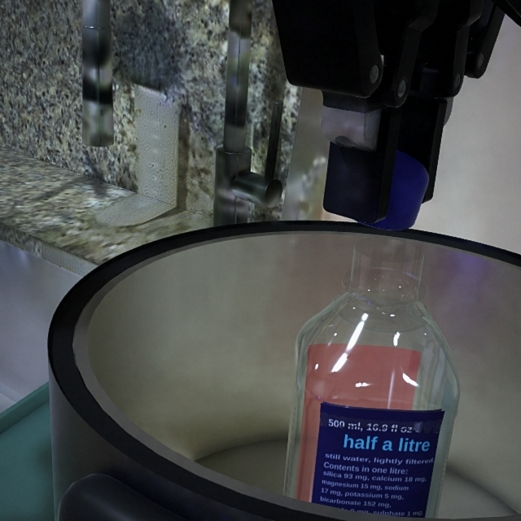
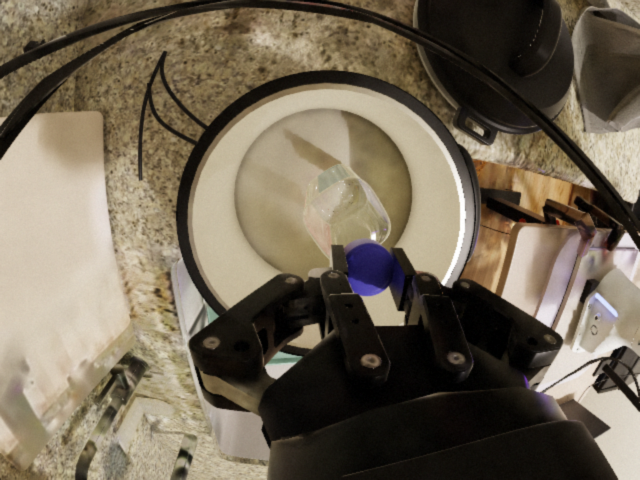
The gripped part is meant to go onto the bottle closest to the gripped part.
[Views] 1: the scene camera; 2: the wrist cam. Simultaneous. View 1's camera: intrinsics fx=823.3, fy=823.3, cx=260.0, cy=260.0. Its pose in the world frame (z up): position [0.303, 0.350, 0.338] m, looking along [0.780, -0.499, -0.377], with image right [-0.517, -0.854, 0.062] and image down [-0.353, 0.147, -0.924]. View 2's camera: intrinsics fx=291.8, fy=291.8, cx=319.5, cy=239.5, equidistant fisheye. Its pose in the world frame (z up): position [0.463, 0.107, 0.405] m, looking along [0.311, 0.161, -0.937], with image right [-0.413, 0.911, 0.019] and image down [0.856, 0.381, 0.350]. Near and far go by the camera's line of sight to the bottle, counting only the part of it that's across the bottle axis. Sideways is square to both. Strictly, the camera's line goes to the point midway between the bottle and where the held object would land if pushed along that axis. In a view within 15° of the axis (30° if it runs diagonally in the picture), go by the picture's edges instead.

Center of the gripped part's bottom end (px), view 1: [372, 209]
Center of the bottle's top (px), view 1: [389, 249]
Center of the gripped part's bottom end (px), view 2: [363, 263]
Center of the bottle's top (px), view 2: [355, 244]
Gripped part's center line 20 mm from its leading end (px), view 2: [369, 272]
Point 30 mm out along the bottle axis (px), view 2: [363, 264]
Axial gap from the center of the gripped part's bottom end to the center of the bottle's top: 14.4 mm
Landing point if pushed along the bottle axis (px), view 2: [360, 254]
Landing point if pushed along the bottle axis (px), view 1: [368, 246]
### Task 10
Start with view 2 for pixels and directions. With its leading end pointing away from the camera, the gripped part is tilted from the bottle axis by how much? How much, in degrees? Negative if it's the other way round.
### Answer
+11.0
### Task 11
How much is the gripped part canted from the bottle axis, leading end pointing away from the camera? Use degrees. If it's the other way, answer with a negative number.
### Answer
+11.0
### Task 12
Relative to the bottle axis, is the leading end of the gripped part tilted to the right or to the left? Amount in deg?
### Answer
Left, 4.3°
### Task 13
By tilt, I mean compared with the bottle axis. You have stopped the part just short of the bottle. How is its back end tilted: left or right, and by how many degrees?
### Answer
Right, 4.3°
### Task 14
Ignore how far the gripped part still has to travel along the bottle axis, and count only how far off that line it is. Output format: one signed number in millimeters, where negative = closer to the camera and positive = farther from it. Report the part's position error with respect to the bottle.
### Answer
7.5
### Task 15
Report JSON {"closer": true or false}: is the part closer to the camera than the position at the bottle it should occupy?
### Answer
{"closer": false}
